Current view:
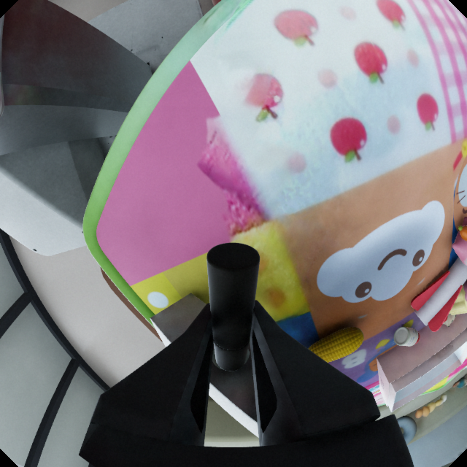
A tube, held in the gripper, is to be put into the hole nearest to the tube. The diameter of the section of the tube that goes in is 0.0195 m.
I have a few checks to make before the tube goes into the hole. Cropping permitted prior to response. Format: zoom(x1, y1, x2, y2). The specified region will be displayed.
zoom(140, 250, 290, 400)
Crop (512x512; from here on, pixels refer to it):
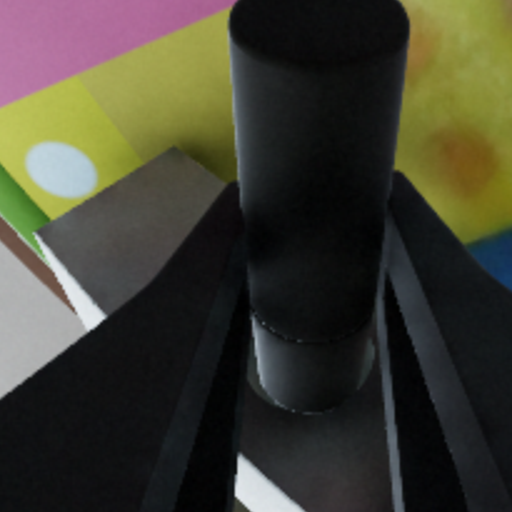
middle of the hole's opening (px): [308, 356]
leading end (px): [310, 372]
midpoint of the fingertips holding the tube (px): [313, 207]
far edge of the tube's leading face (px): [299, 333]
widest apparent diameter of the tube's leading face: 102 px
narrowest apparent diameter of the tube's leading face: 82 px
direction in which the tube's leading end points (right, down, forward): [-0.02, 0.90, 0.43]
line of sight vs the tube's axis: 31°
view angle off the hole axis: 34°
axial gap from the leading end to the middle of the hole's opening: 0.23 cm
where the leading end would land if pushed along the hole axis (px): [312, 379]
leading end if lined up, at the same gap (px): [306, 349]
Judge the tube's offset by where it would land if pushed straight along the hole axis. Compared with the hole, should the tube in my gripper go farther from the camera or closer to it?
It should go farther from the camera.
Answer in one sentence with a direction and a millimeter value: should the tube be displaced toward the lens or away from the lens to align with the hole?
It should be displaced 5.2 mm away from the lens.
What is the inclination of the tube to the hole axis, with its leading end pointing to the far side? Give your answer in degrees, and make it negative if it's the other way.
2
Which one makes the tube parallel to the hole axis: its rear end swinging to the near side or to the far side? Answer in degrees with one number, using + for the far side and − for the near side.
2
